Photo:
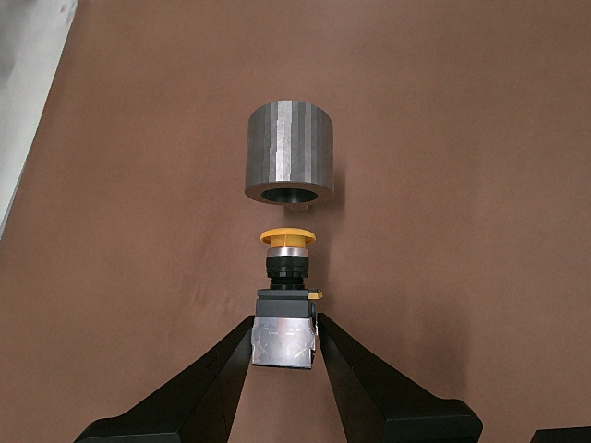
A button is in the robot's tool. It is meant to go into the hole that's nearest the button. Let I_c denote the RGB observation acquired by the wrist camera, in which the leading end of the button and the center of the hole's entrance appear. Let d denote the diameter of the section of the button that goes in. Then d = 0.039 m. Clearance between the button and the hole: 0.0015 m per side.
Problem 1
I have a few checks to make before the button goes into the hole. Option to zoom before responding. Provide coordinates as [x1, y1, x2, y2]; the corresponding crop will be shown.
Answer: [160, 130, 430, 400]
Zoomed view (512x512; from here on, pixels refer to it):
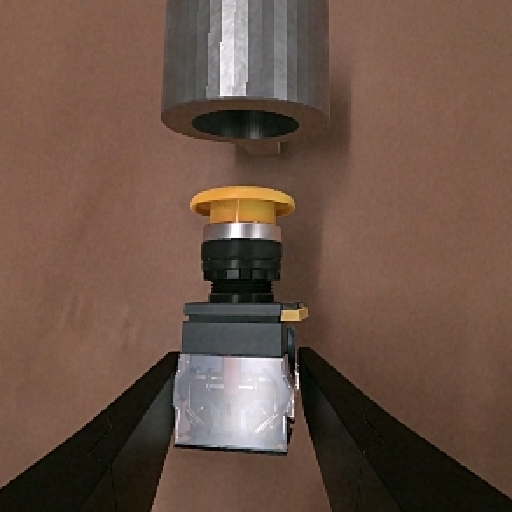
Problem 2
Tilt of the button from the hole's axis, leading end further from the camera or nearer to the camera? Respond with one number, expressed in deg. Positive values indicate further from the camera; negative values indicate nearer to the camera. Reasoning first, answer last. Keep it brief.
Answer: If it were straight, the button would be seen about 86° from end-on
It's seen about 75° from end-on
Its rear end leans 86 - 75 = 11° nearer to the camera, so its leading end points further from the camera
Answer: 11
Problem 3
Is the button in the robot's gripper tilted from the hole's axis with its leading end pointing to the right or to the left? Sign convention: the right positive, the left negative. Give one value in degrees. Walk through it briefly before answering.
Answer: Leading end at [243, 194]
50 mm back along its center line: [241, 336]
If it were straight, that would be at [240, 331]
The difference has a component of 1.1 px to the right
At about 2.83 px/mm, that's 1.1 / 2.83 = 0.4 mm
Its rear end leans asin(0.4 / 50) = 0° that way
Answer: 0
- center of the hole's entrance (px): [245, 126]
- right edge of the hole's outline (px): [298, 127]
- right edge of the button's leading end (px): [286, 194]
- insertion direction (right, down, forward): [0.01, -0.99, 0.13]
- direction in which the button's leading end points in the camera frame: [0.00, -0.95, 0.31]
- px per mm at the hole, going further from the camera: 0.7
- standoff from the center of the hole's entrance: 26.8 mm
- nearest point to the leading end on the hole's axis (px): [244, 194]
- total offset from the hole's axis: 0.4 mm
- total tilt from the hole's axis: 10°
